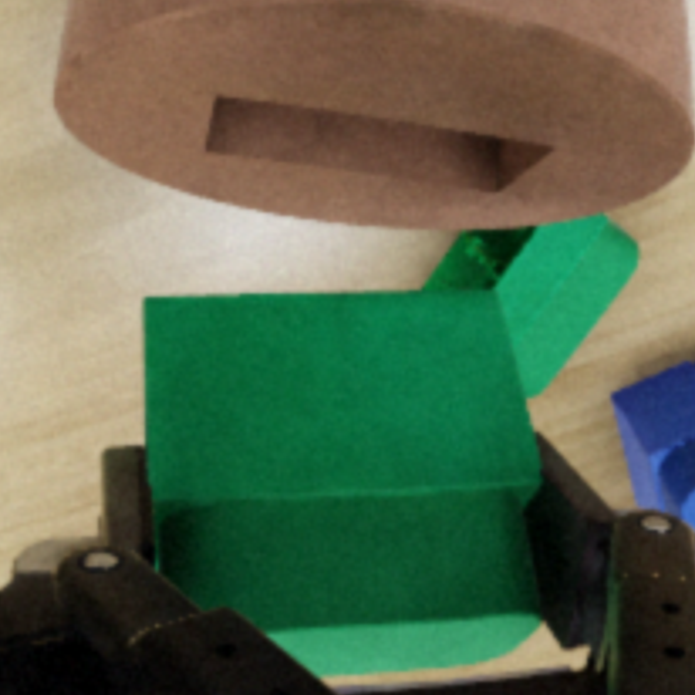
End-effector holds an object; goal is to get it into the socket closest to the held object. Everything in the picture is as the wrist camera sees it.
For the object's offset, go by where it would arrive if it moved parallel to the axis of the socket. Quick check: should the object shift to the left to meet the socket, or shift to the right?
It should shift to the right.

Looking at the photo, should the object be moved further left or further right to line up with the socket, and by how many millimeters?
Further right, 8.0 mm

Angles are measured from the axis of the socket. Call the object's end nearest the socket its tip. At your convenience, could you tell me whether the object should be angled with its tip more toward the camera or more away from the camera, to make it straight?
Toward

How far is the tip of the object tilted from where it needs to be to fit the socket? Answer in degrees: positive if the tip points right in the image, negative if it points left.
-12°

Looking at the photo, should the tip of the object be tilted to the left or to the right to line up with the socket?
To the right.

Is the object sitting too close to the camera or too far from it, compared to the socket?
Too close

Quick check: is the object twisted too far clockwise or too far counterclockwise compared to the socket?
counterclockwise

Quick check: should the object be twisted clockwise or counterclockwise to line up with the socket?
clockwise

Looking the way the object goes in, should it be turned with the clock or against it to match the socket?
With it
